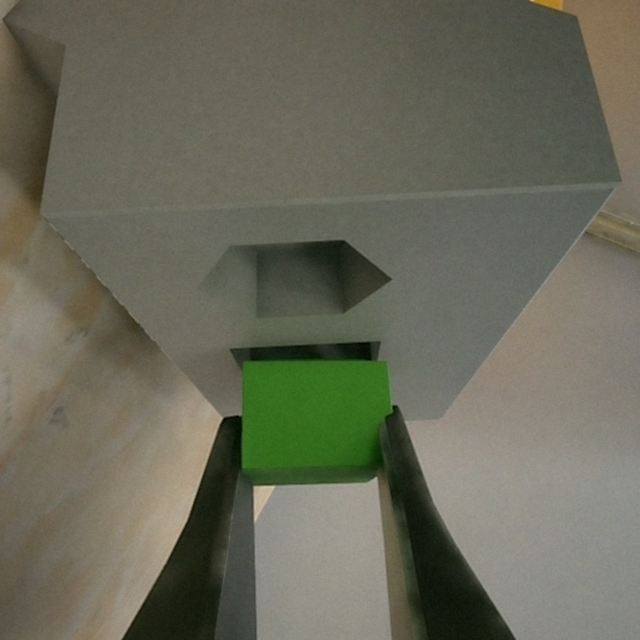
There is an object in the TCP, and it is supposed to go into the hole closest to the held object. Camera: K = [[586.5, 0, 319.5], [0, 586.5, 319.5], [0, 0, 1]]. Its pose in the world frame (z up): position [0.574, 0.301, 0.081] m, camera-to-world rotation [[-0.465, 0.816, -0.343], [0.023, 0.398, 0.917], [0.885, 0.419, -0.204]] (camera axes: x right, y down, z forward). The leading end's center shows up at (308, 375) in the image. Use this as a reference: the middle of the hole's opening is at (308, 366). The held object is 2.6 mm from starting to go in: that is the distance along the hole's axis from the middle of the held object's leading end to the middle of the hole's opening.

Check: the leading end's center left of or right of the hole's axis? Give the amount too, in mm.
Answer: Left, 0.1 mm

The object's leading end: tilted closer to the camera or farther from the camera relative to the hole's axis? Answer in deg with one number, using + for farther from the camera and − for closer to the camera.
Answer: 0.5

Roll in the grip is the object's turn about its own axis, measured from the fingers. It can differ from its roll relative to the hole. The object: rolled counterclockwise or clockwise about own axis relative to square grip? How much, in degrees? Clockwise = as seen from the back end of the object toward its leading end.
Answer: Clockwise, 9.5°

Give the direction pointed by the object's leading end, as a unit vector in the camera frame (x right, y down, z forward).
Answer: [-0.04, -0.93, 0.38]

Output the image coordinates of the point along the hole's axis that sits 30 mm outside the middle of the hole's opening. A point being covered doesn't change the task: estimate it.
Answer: (313, 493)

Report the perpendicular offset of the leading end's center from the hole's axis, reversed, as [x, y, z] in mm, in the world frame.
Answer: [-0.1, 1.6, 0.0]

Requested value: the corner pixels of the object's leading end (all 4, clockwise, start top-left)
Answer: (254, 358), (373, 357), (353, 389), (253, 390)

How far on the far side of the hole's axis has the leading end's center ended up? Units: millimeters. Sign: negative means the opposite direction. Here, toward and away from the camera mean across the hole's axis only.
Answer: -1.6

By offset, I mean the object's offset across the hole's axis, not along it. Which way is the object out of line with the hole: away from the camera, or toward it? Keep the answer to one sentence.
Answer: It is out of line toward the camera.

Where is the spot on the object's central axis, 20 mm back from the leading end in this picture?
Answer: (311, 459)

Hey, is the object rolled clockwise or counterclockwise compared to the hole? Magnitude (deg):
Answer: Clockwise, 8.8°

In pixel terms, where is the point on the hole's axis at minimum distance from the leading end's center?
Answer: (309, 377)

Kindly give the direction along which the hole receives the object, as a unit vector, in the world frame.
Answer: [-0.87, -0.03, -0.50]

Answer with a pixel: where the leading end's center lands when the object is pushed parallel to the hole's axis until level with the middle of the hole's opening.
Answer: (308, 364)

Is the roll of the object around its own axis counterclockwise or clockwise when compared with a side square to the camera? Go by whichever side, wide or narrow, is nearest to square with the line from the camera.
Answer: Clockwise
